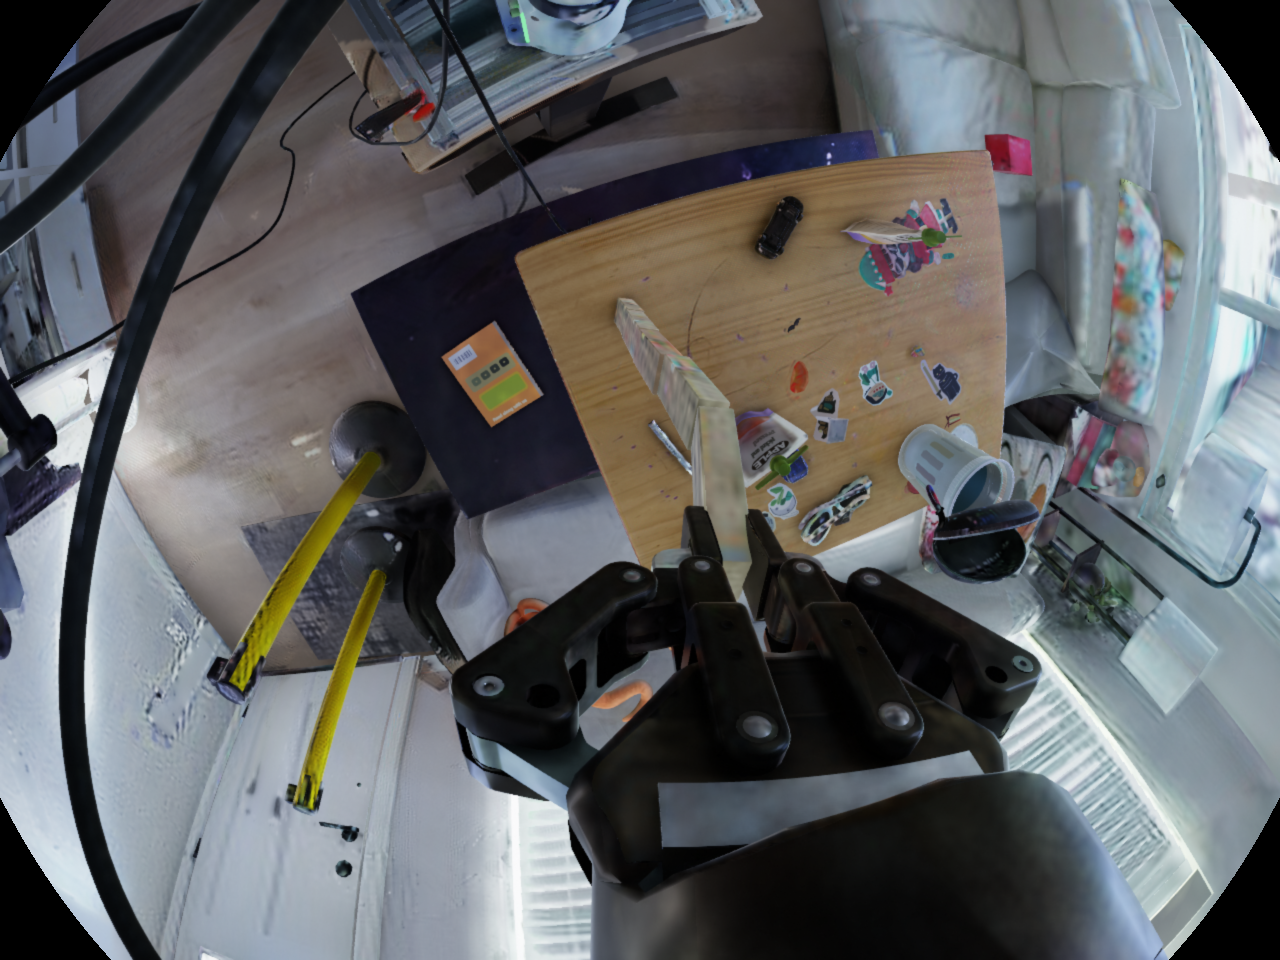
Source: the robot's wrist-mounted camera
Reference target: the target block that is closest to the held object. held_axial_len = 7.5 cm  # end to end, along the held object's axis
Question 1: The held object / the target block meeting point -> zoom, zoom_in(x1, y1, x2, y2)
zoom_in(590, 360, 860, 630)
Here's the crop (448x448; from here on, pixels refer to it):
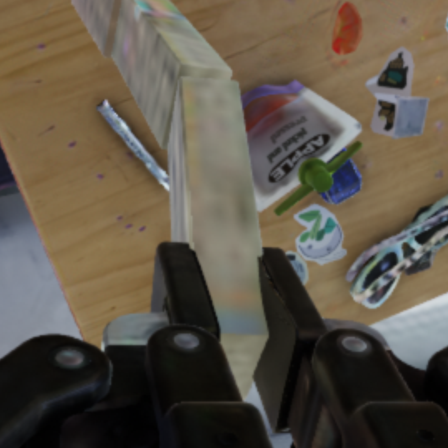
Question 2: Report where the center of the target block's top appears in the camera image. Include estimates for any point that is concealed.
x=196, y=110
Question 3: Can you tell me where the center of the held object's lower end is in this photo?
x=201, y=115
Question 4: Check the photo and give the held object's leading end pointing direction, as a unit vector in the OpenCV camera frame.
[0.04, -0.73, 0.69]
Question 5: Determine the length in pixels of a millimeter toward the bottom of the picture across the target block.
3.5
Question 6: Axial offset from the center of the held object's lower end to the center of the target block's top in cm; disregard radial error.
0.73 cm
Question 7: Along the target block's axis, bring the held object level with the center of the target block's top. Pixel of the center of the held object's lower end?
x=193, y=104
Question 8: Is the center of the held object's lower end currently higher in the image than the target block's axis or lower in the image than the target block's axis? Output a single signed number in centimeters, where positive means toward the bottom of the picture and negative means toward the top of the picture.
-0.18
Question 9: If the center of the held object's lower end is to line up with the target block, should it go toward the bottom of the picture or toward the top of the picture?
Down
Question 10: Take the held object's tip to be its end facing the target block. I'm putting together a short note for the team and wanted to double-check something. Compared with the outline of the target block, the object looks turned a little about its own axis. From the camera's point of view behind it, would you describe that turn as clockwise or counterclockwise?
Counterclockwise
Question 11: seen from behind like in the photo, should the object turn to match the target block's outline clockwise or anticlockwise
clockwise
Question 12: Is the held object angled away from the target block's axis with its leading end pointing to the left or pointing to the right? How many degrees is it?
11° right
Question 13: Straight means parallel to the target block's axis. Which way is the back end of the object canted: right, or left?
It's canted left.
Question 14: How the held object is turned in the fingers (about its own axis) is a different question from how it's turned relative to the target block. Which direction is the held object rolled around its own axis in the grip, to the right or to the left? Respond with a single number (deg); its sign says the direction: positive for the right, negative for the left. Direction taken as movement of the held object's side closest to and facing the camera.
-2
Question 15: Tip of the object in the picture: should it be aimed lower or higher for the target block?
lower
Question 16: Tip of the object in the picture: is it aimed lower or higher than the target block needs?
higher
